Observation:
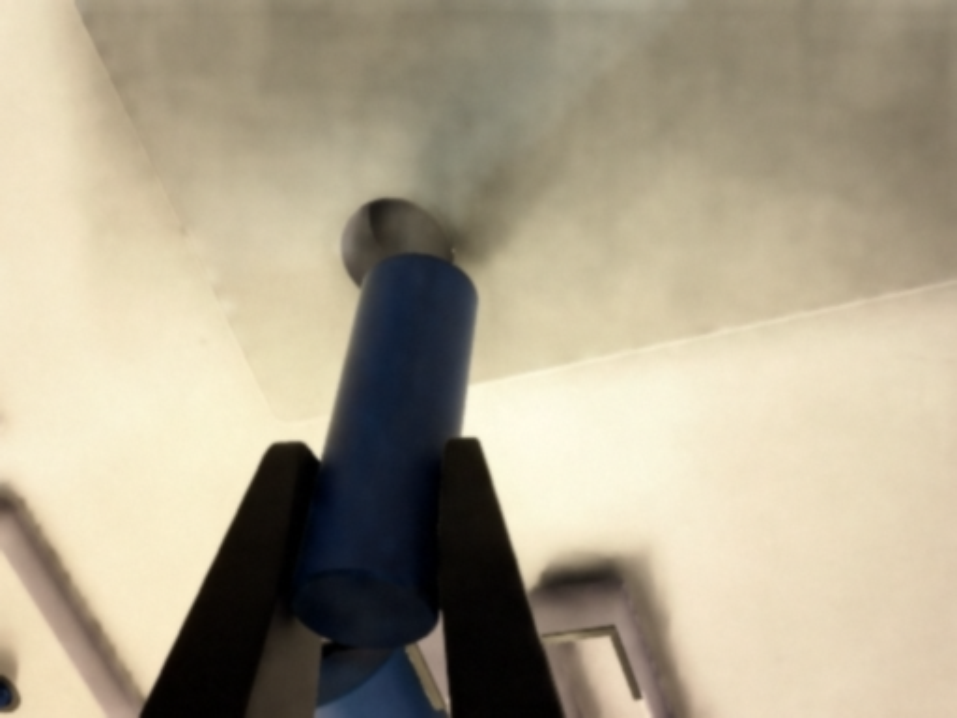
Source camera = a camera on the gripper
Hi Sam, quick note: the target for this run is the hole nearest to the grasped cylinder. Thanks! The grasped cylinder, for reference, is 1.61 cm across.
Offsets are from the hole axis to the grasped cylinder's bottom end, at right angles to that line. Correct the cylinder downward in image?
No

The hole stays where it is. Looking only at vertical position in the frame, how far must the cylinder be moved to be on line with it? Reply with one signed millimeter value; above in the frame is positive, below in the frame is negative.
+2 mm

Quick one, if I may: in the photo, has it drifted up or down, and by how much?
Down, 2 mm

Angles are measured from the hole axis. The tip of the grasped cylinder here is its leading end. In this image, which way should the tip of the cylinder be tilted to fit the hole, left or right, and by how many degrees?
Right, 6 degrees

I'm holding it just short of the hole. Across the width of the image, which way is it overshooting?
To the right.

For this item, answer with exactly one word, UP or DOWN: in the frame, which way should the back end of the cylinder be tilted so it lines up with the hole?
UP

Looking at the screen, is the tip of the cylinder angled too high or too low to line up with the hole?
Too high

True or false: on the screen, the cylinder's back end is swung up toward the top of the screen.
False
